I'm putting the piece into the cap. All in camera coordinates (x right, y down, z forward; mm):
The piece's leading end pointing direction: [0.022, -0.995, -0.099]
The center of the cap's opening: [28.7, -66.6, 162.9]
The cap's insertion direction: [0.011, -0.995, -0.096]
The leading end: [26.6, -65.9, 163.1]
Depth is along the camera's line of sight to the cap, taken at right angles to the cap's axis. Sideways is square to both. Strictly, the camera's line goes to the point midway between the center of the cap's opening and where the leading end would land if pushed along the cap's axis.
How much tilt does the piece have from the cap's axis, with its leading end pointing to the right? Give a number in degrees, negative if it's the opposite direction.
+1
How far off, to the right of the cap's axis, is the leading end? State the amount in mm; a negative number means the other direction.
-2
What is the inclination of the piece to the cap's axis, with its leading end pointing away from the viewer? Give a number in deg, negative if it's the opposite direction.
0
